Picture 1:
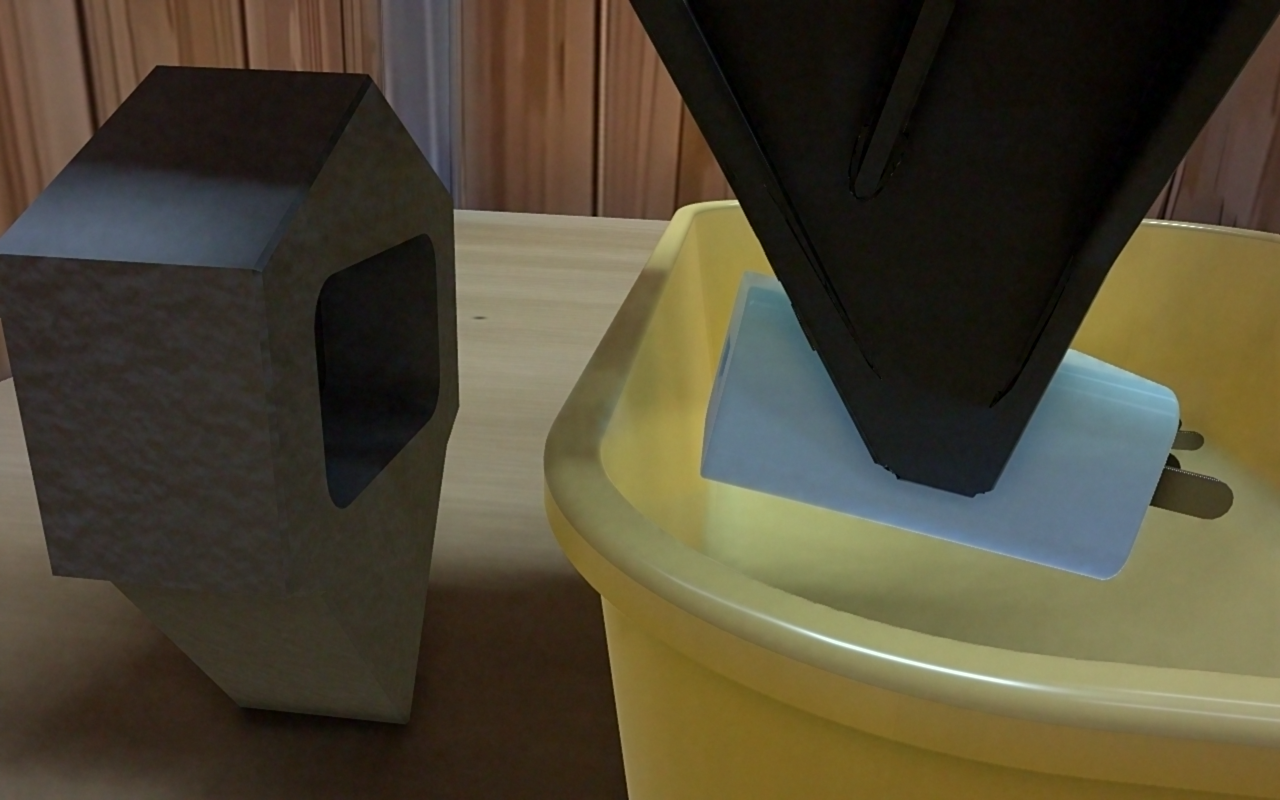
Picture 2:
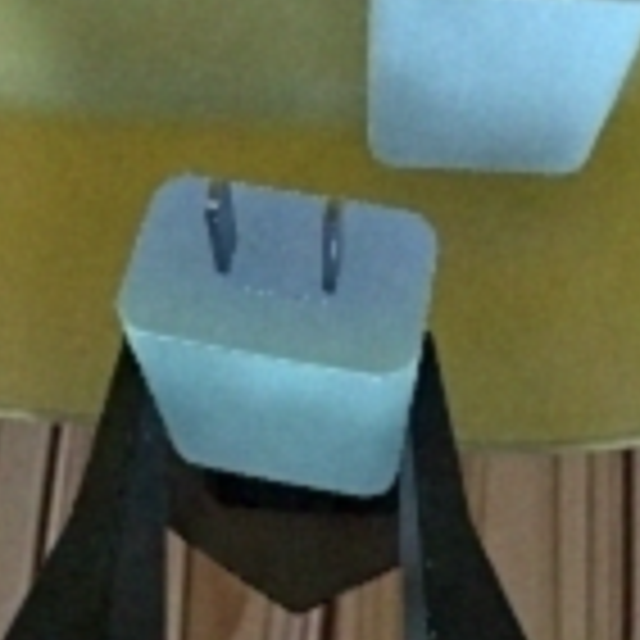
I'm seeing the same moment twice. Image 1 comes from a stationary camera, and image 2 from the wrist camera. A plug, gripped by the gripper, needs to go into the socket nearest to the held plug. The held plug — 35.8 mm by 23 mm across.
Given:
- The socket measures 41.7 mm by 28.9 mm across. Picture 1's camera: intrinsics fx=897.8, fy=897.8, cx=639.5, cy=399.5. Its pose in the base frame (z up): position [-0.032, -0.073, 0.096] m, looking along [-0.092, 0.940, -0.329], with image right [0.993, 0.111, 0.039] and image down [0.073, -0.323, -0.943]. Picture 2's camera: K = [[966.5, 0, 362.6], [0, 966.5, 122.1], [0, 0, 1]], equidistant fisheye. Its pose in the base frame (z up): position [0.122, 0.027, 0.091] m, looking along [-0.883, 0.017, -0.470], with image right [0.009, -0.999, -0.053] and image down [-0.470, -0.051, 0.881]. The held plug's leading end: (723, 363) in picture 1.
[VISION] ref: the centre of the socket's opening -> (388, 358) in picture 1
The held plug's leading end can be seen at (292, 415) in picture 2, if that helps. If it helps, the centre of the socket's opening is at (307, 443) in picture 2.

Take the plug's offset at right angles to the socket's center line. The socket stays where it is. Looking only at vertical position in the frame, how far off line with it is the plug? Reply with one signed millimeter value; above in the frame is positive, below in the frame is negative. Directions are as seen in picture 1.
+2.3 mm
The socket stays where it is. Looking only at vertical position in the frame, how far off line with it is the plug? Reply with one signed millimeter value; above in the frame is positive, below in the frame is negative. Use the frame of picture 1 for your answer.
+2.3 mm
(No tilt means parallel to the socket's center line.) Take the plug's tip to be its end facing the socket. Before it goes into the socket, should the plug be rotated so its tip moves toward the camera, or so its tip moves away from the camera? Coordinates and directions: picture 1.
It should be rotated so its tip moves away from the camera.
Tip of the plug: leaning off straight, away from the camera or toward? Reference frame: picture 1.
Toward
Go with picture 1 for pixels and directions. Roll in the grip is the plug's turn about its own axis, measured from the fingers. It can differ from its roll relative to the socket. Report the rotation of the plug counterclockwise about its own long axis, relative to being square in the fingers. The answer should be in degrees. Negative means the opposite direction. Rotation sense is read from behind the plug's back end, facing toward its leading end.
-10
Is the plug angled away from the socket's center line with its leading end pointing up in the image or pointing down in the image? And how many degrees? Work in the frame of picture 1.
Up, 10 degrees
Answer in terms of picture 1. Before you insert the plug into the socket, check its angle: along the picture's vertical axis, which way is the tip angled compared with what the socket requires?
Up
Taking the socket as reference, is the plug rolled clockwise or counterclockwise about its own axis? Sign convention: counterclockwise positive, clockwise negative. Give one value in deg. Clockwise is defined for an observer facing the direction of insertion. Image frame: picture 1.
-7
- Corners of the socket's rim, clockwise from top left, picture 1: (310, 284), (434, 227), (441, 407), (330, 525)
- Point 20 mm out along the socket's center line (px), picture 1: (535, 368)
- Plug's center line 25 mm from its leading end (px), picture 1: (913, 410)
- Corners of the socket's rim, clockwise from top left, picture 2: (213, 369), (411, 381), (406, 517), (200, 504)
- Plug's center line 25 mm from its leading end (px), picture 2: (286, 350)
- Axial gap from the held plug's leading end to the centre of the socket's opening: 4.47 cm
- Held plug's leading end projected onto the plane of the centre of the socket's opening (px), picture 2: (307, 455)
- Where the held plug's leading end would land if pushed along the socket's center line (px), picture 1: (387, 340)
